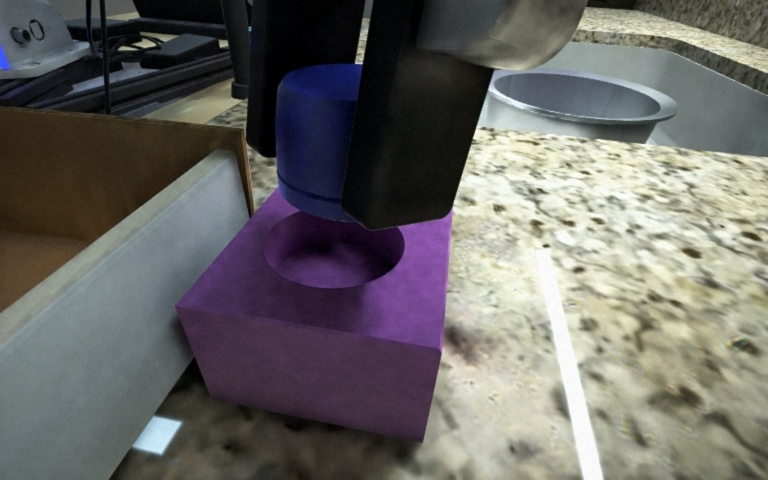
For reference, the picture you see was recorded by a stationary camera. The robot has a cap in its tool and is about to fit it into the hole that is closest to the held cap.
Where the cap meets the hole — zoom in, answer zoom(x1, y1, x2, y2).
zoom(200, 10, 520, 330)
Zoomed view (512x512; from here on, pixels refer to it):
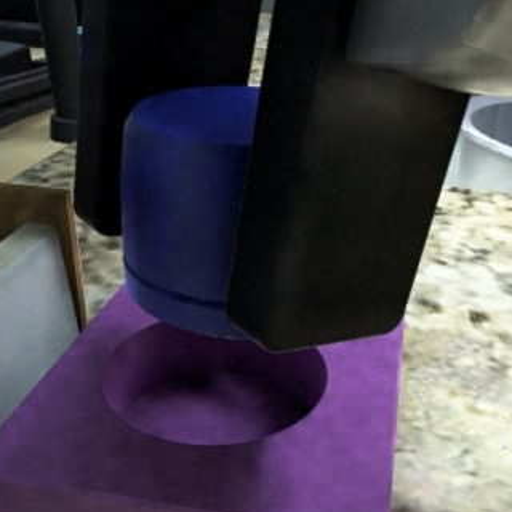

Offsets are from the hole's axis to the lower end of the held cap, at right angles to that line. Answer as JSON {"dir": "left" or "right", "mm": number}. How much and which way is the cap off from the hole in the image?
{"dir": "right", "mm": 4.5}

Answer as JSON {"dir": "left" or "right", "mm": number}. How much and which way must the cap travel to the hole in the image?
{"dir": "left", "mm": 4.5}

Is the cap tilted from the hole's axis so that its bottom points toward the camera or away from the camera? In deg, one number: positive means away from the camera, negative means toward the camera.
0

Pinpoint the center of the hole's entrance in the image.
(216, 369)

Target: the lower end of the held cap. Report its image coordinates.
(247, 279)

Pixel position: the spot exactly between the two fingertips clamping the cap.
(219, 272)

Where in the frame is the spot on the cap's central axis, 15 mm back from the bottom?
(246, 168)

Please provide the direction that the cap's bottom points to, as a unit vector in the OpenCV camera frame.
[-0.04, 0.80, 0.60]

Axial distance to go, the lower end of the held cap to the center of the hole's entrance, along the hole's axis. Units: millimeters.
14.7 mm

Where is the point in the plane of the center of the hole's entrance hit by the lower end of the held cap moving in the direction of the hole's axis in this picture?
(247, 367)

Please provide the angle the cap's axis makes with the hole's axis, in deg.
0°
